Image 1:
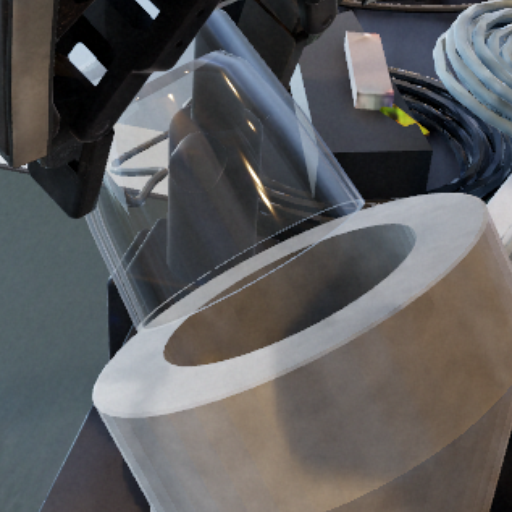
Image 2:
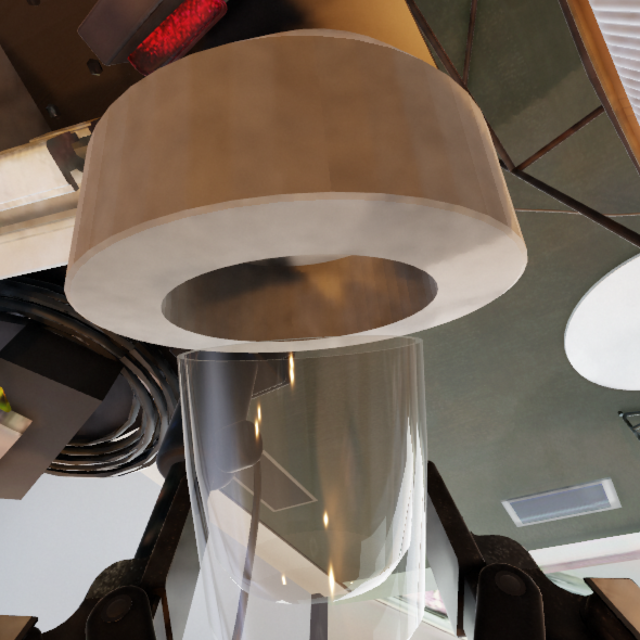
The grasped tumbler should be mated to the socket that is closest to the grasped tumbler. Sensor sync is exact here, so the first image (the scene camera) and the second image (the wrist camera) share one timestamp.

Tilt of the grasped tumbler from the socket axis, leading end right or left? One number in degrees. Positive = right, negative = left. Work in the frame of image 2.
0

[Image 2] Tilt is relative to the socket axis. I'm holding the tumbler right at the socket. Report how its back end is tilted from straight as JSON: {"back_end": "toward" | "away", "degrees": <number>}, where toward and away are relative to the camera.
{"back_end": "away", "degrees": 7}

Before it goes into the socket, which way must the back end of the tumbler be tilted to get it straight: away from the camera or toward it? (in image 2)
The back end must be tilted 7° toward the camera.

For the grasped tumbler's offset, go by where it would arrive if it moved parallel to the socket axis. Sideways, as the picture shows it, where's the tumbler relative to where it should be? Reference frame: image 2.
Too far left

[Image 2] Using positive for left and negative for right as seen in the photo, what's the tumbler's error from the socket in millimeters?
+1 mm

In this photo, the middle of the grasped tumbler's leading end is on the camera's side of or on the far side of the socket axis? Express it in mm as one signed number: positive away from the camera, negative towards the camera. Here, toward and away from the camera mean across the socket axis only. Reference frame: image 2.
13
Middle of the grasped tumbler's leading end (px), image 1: (252, 262)
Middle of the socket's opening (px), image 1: (290, 289)
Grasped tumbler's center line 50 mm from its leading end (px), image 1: (168, 115)
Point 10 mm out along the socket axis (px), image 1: (275, 259)
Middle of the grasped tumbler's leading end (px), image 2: (300, 351)
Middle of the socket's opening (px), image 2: (301, 311)
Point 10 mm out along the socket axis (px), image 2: (303, 343)
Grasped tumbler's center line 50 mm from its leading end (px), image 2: (311, 524)
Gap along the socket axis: 9 mm
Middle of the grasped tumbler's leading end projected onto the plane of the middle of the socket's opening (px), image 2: (298, 323)
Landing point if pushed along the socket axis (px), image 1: (265, 290)
